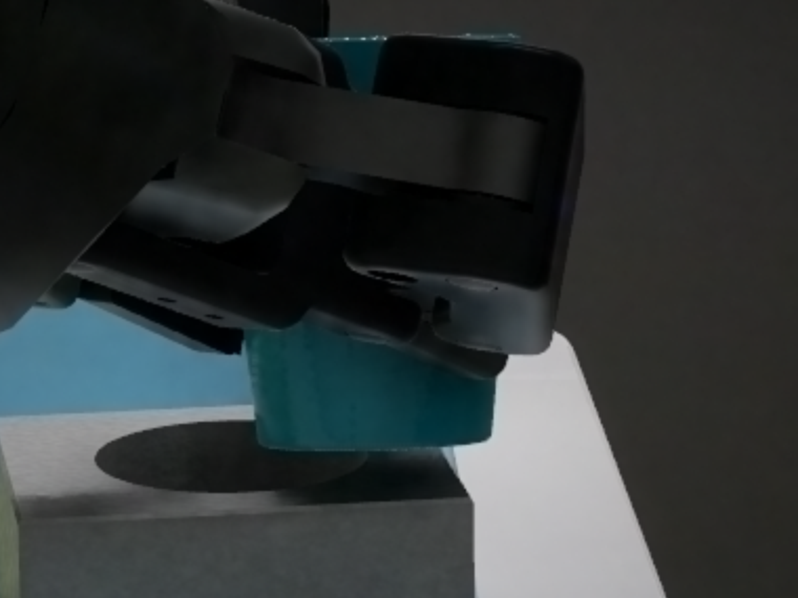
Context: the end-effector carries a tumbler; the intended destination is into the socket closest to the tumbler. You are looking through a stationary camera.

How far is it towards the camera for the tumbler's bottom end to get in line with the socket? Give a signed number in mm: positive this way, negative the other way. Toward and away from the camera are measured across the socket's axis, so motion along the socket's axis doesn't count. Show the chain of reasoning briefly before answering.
Lower end at (375, 443), socket at (231, 455)
Gap along the axis ≈ 5.1 mm
Pushed straight in, it lands at (375, 480)
Its miss has a component of 27.4 px nearer to the camera
Scale that way ≈ 2.02 px/mm
Offset = 27.4 / 2.02 = 13.6 mm
=> -13.6
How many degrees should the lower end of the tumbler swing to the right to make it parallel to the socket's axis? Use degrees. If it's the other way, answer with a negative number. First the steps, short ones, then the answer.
Lower end at (375, 443)
50 mm back along its center line: (365, 63)
If it were straight, that would be at (370, 70)
The difference has a component of 4.2 px to the left
At about 7.68 px/mm, that's 4.2 / 7.68 = 0.5 mm
Its top leans asin(0.5 / 50) = 1° that way, so its lower end points to the right
=> -1
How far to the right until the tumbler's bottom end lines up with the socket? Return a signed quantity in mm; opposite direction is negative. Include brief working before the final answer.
Lower end at (375, 443), socket at (231, 455)
Gap along the axis ≈ 5.1 mm
Pushed straight in, it lands at (375, 480)
Its miss has a component of 143.8 px to the right
Scale that way ≈ 7.53 px/mm
Offset = 143.8 / 7.53 = 19.1 mm
=> -19.1
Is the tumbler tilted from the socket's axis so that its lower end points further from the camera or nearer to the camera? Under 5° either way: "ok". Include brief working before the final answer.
If it were straight, the tumbler would be seen about 75° from end-on
It's seen about 86° from end-on
Its top leans 86 - 75 = 11° further from the camera, so its lower end points nearer to the camera
=> nearer
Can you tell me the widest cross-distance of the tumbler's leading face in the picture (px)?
235 px
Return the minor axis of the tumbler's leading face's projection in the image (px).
15 px
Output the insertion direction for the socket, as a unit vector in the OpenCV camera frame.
[0.02, 0.97, 0.23]
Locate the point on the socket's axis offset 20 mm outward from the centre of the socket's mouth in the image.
(228, 311)
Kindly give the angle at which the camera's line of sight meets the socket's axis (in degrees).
75°
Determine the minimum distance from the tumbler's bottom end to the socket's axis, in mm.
23.4 mm
